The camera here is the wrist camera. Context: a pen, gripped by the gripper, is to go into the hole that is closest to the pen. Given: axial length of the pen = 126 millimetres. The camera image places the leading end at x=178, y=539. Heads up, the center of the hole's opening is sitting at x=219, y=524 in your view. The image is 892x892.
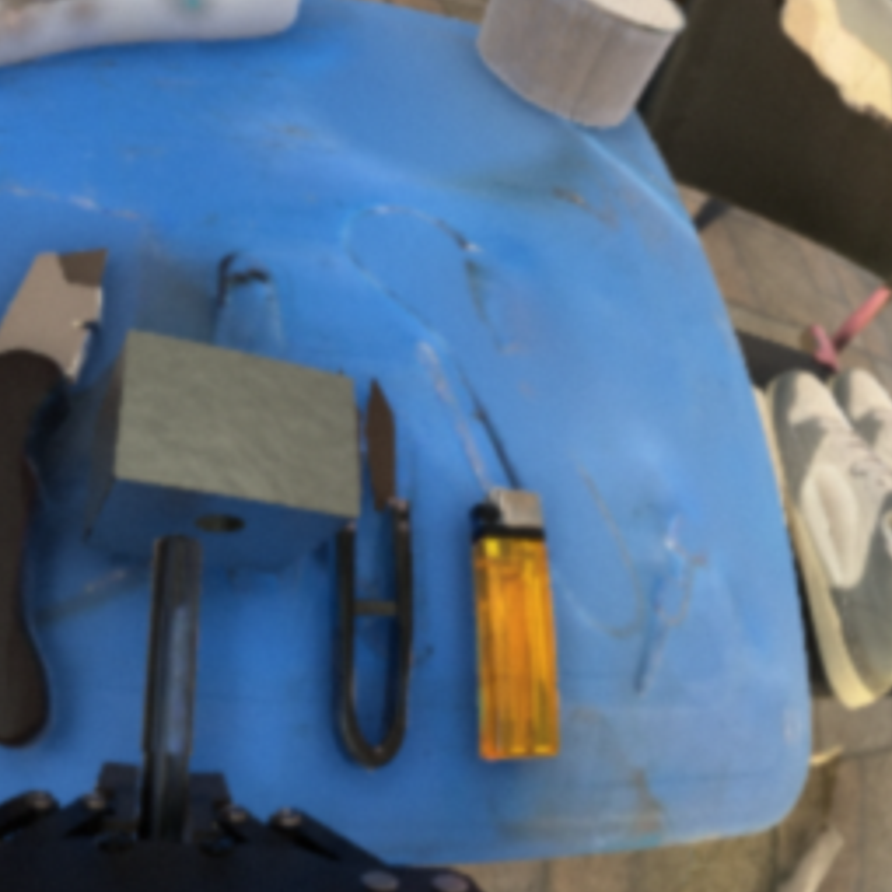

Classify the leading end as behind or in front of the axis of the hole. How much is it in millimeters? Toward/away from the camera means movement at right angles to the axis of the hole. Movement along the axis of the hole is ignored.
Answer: Unclear from this view: somewhere between 6.0 mm in front and 5.0 mm behind. A closer look or another angle would help.
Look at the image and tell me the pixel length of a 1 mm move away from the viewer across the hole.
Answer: 1.5
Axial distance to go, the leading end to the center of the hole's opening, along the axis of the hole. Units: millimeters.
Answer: 5.5 mm
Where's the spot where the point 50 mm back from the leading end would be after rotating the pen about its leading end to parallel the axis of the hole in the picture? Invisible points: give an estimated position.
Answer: x=164, y=757
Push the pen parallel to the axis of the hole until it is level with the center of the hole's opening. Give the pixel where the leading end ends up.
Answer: x=180, y=517
